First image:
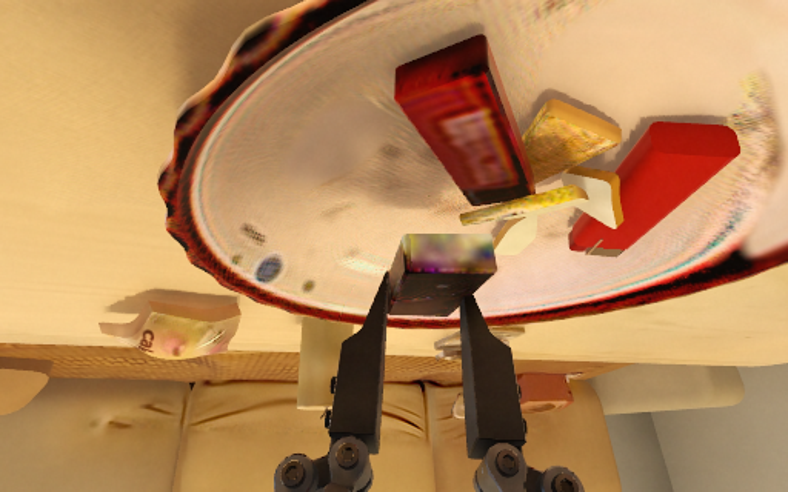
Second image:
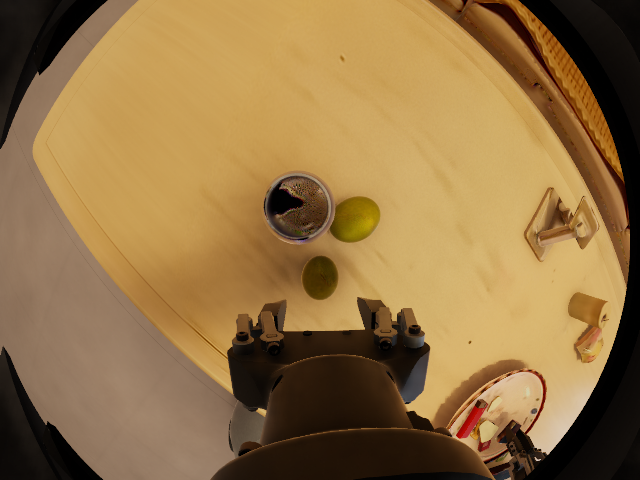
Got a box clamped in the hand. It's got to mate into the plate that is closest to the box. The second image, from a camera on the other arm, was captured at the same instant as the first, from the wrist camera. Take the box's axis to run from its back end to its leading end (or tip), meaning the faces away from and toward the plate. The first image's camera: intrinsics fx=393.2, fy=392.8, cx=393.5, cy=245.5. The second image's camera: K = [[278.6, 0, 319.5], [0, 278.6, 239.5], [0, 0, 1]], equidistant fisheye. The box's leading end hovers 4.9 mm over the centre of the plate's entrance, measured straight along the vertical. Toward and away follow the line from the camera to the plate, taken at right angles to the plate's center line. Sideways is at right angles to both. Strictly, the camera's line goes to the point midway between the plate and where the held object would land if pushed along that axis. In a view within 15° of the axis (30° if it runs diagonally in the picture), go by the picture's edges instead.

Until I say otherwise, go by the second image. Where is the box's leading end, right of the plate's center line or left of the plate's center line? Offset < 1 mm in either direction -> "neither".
right
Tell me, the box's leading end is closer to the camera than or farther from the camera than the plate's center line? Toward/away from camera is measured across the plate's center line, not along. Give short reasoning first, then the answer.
The second image: leading end at (507, 430), plate at (498, 425)
The first image: leading end at (429, 263), plate at (507, 256)
Let g be the gap along the axis, d the offset away from the second image's camera, and s the offset to the right in the second image
s ≈ 6.4 mm
In the second image it looks 20.8 mm out along the axis: 0.84 g + 0.54 d = 20.8
In the first image it looks -1.9 mm out along the axis: 0.92 g - 0.27 d + 0.27 s = -1.9
Solving: g = 5.1 mm, d = 30.7 mm
Answer: farther
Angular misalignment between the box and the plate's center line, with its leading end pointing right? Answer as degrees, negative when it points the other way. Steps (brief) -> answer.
Leading end at (507, 430)
10 mm back along its center line: (510, 433)
If it were straight, that would be at (510, 433)
The difference has a component of 0.0 px left
At about 0.57 px/mm, that's 0.0 / 0.57 = 0.0 mm
Its back end leans asin(0.0 / 10) = 0° that way
Answer: 0
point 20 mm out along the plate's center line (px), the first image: (516, 307)
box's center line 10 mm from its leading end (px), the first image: (431, 289)
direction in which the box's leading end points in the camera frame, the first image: [-0.04, -0.90, 0.44]
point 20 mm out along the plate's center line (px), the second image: (503, 431)
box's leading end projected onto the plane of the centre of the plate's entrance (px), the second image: (505, 428)
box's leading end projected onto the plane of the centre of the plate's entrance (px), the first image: (428, 250)
